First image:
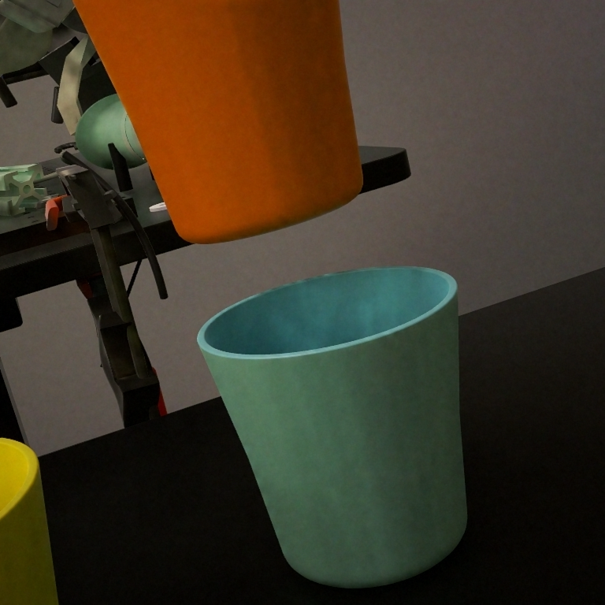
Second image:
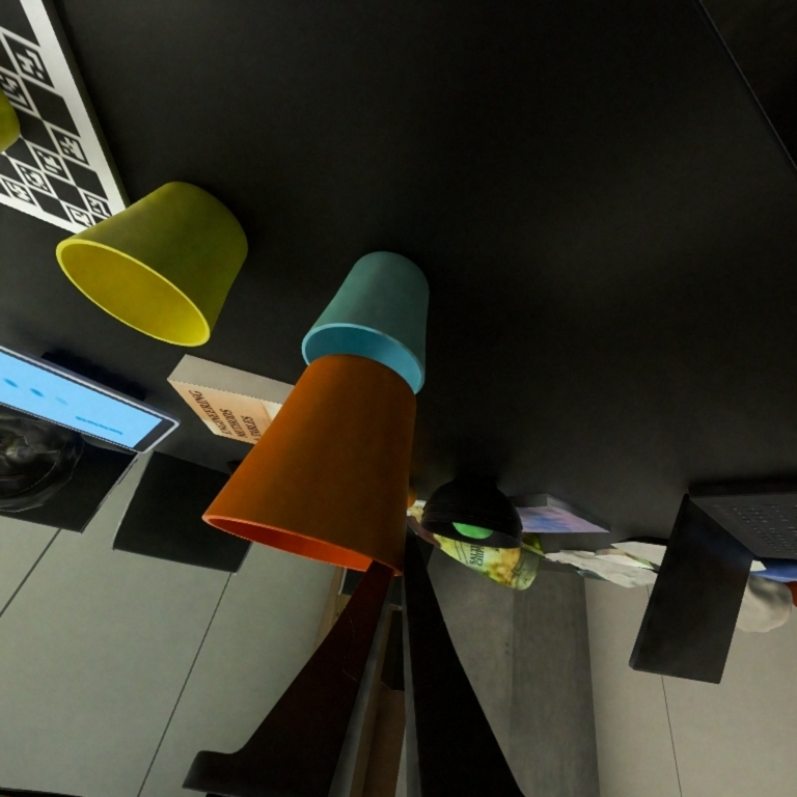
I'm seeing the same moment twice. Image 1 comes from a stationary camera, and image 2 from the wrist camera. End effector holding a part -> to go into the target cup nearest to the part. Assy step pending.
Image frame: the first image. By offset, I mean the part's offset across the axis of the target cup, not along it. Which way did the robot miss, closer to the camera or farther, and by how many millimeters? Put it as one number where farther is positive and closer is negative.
+20.3 mm
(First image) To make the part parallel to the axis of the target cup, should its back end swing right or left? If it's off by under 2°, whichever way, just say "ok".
Right
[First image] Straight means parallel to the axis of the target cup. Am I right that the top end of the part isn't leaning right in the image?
Yes
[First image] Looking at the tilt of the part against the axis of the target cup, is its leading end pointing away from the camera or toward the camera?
Toward
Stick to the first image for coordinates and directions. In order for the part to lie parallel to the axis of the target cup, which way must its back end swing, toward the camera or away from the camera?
Toward
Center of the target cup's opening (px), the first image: (325, 307)
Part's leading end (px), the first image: (273, 218)
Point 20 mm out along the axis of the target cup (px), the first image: (311, 243)
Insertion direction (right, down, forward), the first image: [0.21, 0.94, 0.27]
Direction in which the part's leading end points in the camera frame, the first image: [0.26, 0.94, 0.24]
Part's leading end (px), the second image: (362, 388)
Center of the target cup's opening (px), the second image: (362, 369)
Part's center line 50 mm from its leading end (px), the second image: (331, 477)
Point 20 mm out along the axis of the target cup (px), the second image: (353, 395)
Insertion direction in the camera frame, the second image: [0.21, -0.84, 0.49]
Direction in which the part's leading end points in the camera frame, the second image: [0.22, -0.81, 0.54]
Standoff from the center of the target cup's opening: 25.8 mm
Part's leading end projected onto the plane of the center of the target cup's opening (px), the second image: (374, 350)
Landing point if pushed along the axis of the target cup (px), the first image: (291, 296)
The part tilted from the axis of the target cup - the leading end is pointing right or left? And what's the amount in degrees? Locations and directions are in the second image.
Right, 1°
